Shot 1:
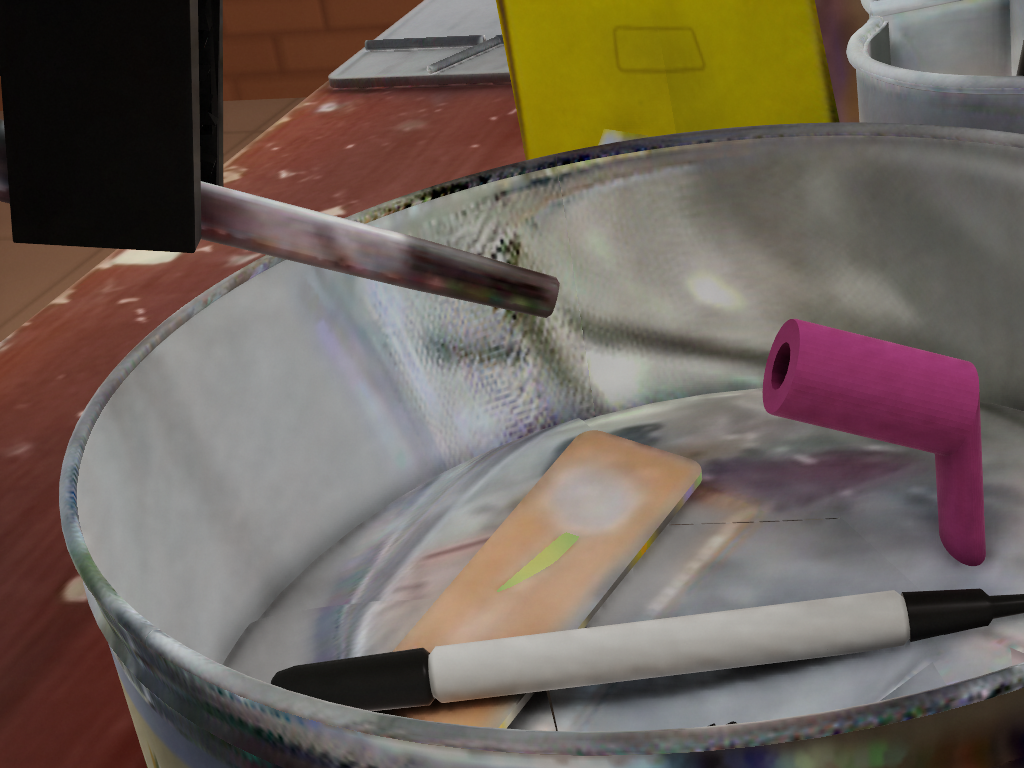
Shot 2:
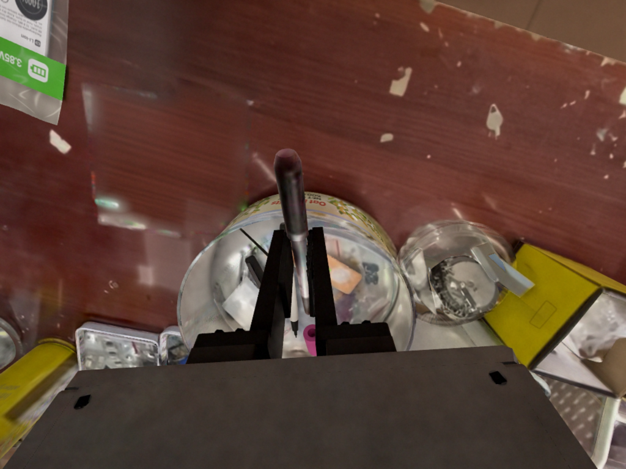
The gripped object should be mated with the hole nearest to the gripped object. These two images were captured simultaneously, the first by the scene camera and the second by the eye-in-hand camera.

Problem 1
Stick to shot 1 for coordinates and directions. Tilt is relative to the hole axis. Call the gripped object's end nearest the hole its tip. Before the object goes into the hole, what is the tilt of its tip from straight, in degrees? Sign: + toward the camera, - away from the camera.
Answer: +3°
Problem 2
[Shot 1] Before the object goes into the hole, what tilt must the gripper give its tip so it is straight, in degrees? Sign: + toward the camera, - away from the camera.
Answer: -3°
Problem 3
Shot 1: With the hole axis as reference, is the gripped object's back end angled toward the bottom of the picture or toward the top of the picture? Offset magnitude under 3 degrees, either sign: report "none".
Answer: none
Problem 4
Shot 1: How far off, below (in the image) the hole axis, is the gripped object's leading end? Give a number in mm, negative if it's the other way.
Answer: -2
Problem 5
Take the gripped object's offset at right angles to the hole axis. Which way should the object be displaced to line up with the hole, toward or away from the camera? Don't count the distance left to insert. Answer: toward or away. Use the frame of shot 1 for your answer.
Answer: toward
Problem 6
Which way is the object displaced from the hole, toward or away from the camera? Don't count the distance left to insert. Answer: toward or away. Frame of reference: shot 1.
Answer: away
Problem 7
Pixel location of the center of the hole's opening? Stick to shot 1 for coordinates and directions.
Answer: (780, 366)
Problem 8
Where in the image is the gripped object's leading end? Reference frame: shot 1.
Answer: (555, 298)
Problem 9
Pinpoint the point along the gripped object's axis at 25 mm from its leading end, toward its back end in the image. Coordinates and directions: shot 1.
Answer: (411, 262)
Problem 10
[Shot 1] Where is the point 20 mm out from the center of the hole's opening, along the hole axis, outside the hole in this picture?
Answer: (670, 339)
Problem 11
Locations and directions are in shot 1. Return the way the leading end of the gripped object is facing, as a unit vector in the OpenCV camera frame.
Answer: [0.97, 0.23, 0.11]
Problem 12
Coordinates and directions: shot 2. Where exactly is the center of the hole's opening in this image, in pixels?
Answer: (312, 332)
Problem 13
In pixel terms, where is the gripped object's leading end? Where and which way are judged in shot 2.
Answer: (309, 311)
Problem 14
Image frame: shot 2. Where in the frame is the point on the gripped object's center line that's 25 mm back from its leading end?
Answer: (306, 294)
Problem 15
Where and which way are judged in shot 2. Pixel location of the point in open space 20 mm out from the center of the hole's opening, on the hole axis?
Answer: (309, 322)
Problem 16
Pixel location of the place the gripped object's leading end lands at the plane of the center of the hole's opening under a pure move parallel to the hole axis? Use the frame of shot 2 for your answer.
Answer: (314, 333)
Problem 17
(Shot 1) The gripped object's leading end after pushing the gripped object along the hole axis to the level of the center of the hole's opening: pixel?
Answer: (780, 353)
